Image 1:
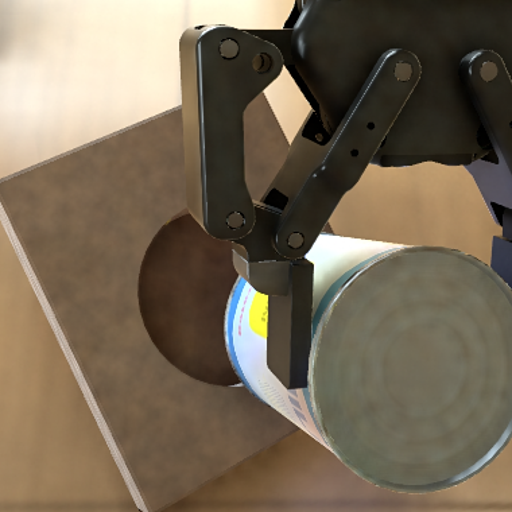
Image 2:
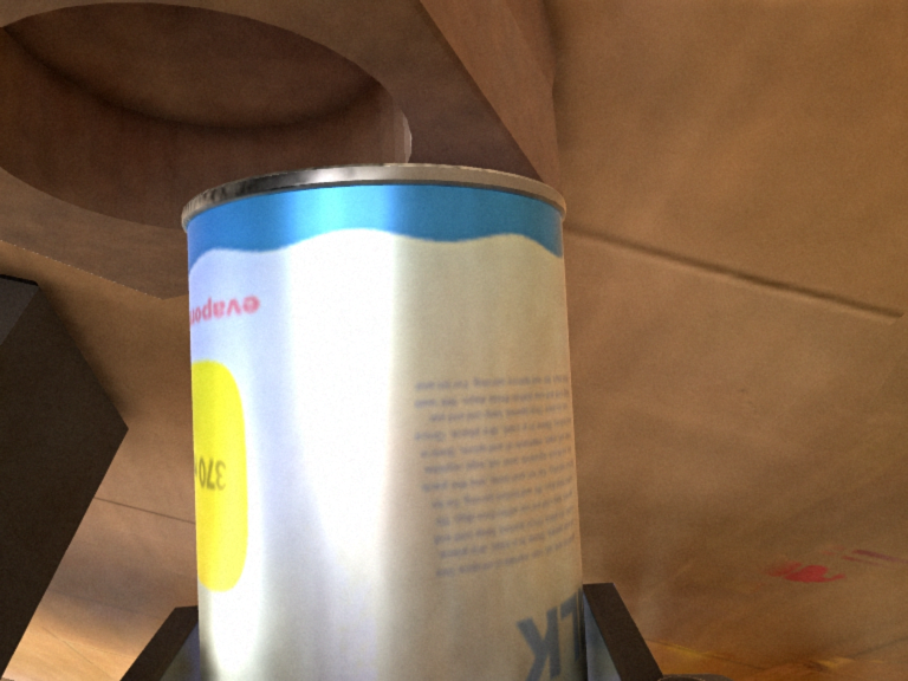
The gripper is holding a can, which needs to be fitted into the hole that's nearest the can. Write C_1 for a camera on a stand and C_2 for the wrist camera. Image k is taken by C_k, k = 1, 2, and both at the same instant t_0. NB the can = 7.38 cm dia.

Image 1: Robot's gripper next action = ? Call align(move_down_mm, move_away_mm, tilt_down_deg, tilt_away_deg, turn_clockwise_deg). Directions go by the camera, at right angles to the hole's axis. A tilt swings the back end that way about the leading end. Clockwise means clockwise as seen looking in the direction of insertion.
align(-22.4, -25.9, -12, 3, 0)
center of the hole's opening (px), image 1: (232, 290)
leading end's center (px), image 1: (312, 323)
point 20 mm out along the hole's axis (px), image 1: (245, 284)
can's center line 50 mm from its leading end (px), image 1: (361, 342)
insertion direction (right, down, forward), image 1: [-0.30, 0.21, 0.93]
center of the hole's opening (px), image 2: (201, 148)
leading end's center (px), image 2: (378, 216)
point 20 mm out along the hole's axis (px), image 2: (198, 251)
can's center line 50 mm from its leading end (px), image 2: (389, 468)
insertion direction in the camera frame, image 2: [-0.06, -0.96, 0.26]
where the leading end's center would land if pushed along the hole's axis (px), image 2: (377, 180)
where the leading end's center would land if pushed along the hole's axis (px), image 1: (306, 324)

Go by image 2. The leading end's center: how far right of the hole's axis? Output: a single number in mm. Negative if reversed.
32.9

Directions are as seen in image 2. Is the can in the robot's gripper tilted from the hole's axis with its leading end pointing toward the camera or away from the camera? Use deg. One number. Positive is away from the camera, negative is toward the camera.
-12

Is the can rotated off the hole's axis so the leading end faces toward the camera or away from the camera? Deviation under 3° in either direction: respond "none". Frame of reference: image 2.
toward

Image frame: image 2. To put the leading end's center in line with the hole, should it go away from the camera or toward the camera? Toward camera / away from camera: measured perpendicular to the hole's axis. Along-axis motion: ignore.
toward
